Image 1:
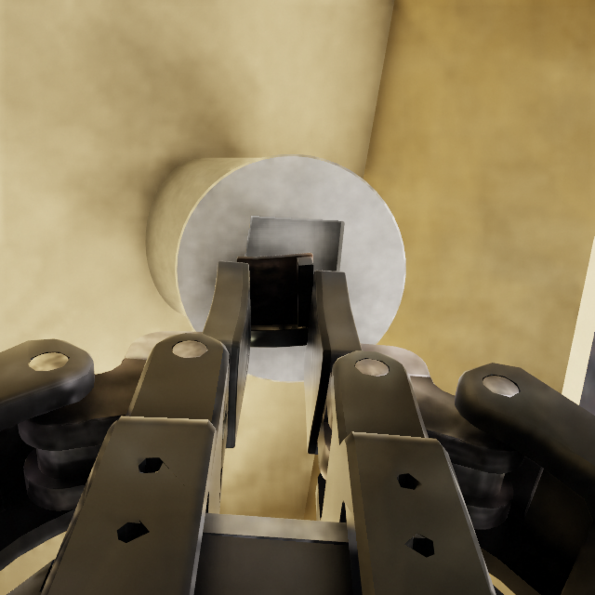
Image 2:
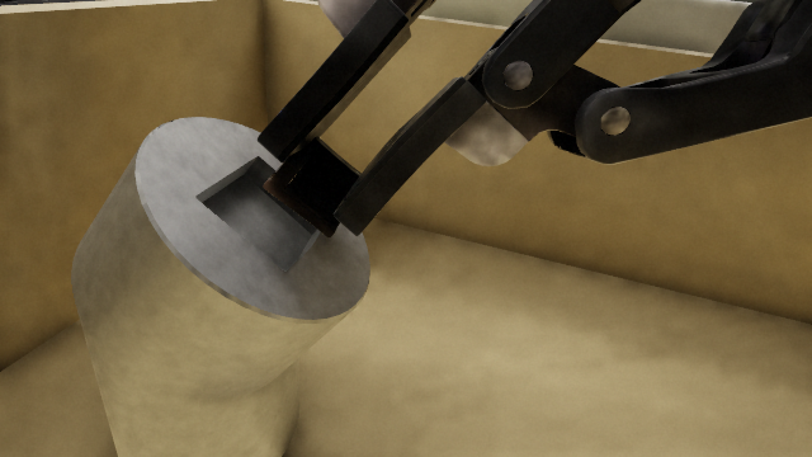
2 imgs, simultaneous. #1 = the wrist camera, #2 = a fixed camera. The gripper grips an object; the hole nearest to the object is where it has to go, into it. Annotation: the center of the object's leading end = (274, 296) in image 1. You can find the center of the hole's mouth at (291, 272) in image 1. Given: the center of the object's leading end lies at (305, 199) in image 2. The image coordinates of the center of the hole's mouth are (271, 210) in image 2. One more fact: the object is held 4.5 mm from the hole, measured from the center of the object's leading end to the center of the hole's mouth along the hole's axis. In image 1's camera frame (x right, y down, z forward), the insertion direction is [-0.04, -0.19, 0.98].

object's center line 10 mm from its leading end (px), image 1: (275, 314)
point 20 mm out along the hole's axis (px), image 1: (294, 287)
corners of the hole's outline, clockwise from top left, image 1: (247, 213), (344, 221), (333, 330), (239, 323)
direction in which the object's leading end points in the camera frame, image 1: [-0.05, -0.40, 0.92]
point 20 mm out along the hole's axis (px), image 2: (327, 146)
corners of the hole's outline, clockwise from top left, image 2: (194, 196), (258, 155), (331, 220), (287, 276)
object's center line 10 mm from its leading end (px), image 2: (334, 166)
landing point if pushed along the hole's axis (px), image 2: (294, 212)
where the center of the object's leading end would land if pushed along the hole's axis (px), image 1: (274, 292)
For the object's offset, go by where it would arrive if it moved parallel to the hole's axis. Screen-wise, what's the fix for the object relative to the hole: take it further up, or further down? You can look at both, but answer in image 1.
Take it further up on the screen.
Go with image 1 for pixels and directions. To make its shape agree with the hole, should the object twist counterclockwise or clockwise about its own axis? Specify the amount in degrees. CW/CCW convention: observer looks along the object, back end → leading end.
6.2 deg clockwise
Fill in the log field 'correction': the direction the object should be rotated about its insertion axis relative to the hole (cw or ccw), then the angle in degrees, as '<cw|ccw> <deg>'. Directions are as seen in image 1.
cw 6.2
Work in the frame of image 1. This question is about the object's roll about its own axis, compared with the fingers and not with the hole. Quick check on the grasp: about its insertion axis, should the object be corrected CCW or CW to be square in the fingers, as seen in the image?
CW
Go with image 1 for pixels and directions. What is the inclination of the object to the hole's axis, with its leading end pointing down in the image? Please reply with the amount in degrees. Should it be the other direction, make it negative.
-12.4
